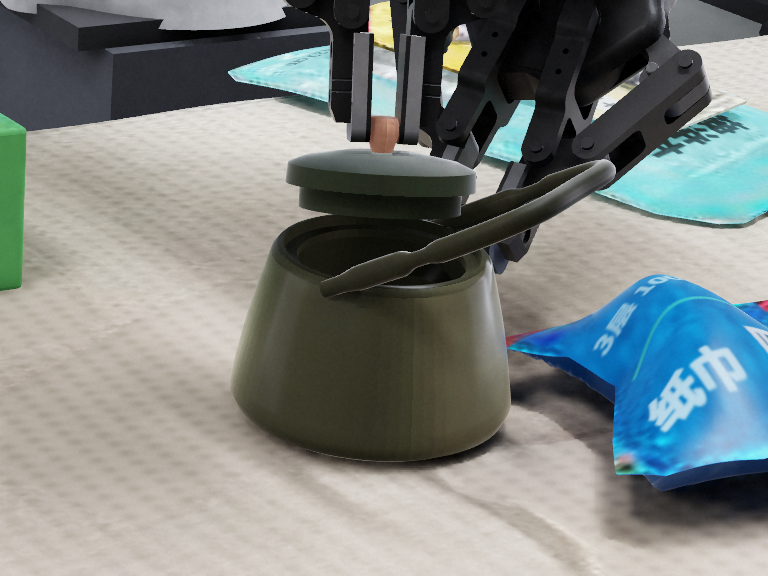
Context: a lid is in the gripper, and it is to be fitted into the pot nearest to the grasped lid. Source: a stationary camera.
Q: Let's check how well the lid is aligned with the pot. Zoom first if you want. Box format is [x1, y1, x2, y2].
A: [200, 70, 610, 480]
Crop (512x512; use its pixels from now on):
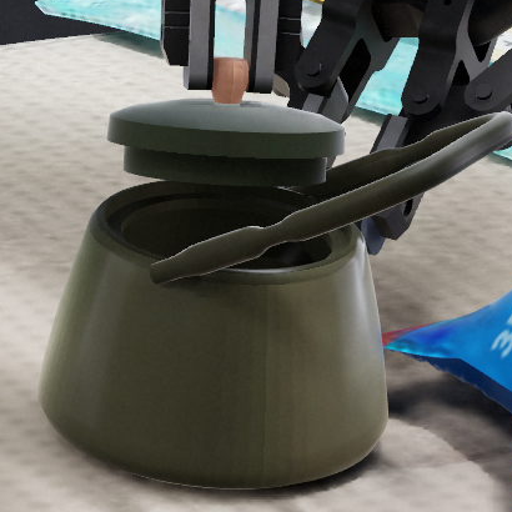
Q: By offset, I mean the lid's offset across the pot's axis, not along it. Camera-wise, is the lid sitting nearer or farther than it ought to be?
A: farther
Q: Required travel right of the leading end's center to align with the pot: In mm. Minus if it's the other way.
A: 2
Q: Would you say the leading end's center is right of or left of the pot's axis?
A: left
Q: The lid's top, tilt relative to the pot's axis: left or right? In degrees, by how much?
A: left, 1.7°
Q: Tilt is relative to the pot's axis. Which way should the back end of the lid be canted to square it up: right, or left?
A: It should be canted right.
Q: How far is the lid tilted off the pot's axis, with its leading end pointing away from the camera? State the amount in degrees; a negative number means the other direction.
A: -13.9
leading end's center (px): [224, 174]
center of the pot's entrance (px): [228, 223]
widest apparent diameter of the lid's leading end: 202 px
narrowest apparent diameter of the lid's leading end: 21 px
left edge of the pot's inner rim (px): [103, 212]
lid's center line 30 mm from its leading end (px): [230, 66]
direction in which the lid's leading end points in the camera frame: [-0.06, 0.99, 0.13]
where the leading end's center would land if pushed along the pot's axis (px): [220, 217]
